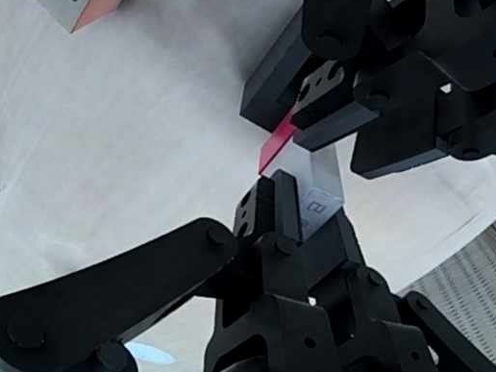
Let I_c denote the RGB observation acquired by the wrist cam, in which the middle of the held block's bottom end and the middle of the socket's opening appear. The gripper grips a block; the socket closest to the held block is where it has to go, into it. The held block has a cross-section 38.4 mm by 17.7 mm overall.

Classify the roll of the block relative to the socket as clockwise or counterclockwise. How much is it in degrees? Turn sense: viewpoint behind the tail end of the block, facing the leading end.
0°
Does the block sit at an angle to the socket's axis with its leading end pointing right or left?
Right
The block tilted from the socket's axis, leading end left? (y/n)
No
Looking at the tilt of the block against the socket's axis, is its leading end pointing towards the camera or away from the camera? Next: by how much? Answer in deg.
Away, 1°
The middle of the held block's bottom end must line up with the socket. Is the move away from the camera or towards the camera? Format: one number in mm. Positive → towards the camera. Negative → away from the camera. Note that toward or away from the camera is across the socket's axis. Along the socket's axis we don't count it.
23
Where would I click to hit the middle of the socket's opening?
(317, 80)
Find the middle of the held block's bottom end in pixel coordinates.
(295, 131)
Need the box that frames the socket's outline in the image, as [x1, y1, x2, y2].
[275, 34, 359, 121]
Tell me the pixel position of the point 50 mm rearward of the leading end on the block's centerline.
(299, 196)
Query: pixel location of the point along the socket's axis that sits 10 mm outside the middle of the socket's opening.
(319, 88)
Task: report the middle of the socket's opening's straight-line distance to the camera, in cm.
17.0 cm
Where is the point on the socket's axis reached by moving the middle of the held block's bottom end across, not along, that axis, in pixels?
(318, 84)
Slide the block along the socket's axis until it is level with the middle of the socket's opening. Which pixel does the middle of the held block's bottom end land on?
(294, 126)
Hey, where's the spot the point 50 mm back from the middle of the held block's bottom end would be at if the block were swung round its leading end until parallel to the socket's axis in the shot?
(304, 197)
